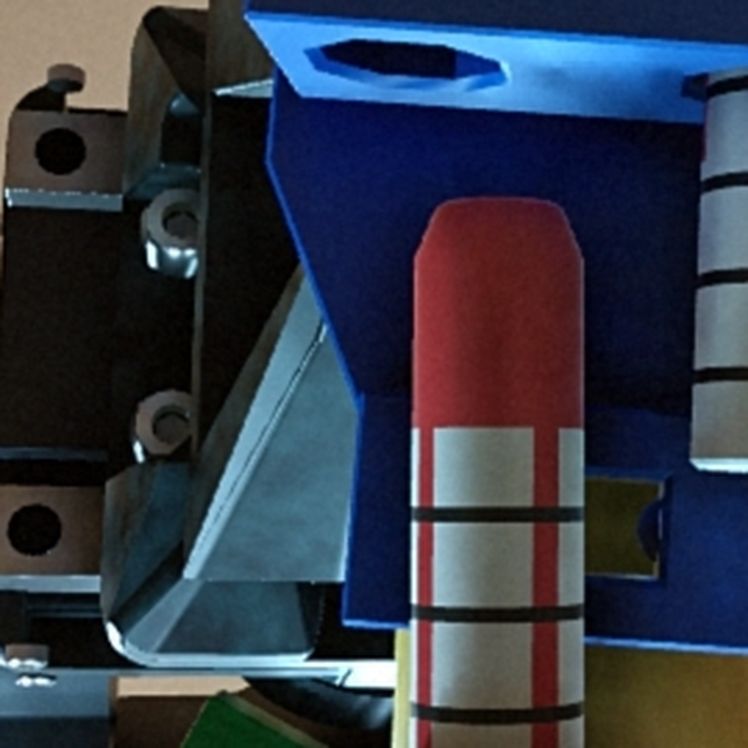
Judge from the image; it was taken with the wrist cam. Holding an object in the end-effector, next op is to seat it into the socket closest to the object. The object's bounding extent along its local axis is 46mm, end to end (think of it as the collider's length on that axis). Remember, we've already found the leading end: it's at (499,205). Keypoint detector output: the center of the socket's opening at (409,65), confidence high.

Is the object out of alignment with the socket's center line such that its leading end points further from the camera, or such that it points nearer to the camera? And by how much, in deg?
nearer, 1 degree
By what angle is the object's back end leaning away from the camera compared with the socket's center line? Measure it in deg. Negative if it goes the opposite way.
1
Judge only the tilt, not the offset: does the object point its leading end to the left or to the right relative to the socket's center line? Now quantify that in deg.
left, 3 degrees
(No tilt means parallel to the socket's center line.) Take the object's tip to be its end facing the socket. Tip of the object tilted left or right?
Left
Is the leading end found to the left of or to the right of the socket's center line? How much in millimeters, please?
right, 5.3 mm
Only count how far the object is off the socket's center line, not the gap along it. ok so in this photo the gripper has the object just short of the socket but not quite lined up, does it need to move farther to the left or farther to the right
farther to the left
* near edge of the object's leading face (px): (502,193)
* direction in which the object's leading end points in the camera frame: [0.00, -1.00, 0.09]
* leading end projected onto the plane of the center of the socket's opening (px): (507,73)
